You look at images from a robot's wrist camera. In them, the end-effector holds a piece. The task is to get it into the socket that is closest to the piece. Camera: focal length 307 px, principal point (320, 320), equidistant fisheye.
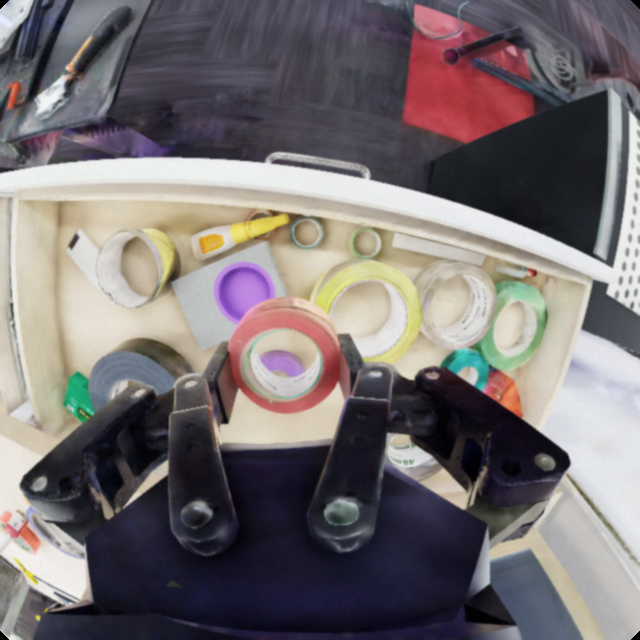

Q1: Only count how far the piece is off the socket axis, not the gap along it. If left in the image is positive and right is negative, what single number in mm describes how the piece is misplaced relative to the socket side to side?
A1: -51.3 mm

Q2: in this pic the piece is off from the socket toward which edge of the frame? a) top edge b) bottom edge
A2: a

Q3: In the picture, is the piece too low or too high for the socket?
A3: It's too high in the picture.

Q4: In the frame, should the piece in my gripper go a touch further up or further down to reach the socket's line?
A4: down
